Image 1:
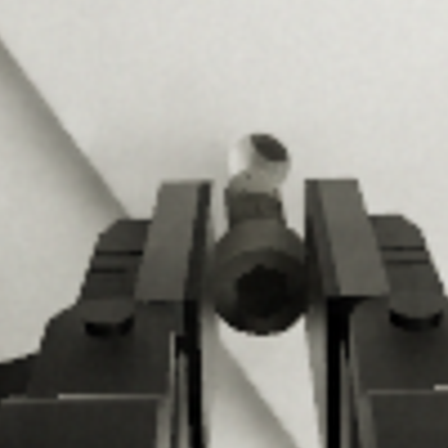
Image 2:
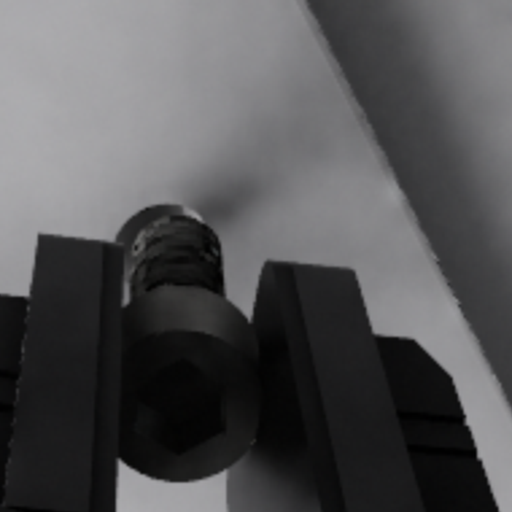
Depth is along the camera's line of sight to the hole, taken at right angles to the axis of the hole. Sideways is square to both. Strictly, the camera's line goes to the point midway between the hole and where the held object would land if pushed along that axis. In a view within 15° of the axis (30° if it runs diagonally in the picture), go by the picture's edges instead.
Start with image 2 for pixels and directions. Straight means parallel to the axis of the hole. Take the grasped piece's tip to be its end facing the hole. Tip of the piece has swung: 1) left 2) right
2

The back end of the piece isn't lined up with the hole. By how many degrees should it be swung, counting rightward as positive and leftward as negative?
+9°

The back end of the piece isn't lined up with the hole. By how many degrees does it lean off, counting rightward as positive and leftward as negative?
-9°

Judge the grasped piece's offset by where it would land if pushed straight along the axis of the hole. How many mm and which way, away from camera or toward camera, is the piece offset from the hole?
2.6 mm toward the camera.

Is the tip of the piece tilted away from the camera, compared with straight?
Yes
